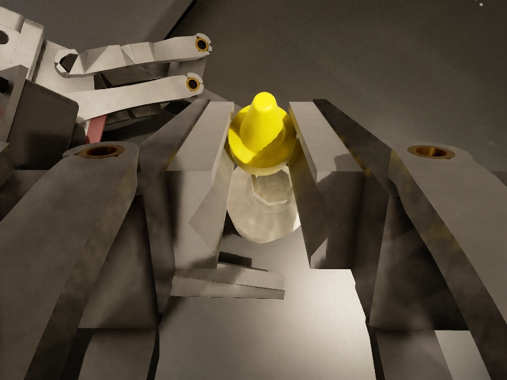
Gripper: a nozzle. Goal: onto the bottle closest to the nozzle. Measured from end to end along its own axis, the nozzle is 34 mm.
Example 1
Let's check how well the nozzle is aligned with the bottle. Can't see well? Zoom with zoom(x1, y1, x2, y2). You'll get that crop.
zoom(190, 70, 350, 230)
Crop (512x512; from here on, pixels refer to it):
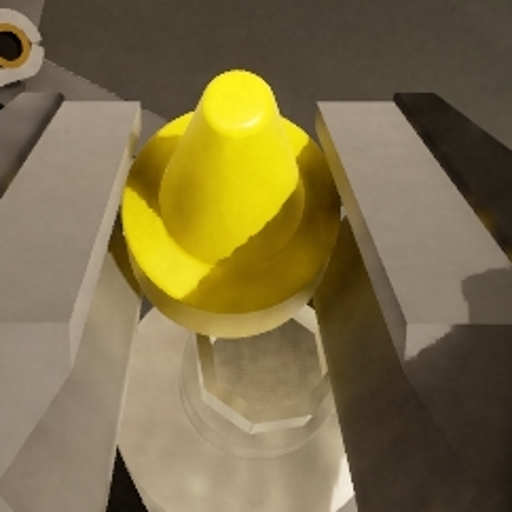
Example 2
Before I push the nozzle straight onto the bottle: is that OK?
Not yet. Shift the nozzle 4.2 mm right and 10.4 mm down in the image. Then slide it straight on.
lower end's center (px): (228, 243)
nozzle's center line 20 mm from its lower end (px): (233, 170)
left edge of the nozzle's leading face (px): (128, 243)
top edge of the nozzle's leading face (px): (228, 148)
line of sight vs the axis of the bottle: 11.4°
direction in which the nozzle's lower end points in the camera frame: [0.00, 0.19, 0.98]
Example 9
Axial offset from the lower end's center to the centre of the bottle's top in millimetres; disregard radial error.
Can't tell exactly when looking along the axis: about 0 to 5 mm. A look from the side would settle it.
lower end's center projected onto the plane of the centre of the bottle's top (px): (228, 247)
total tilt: 2.3°
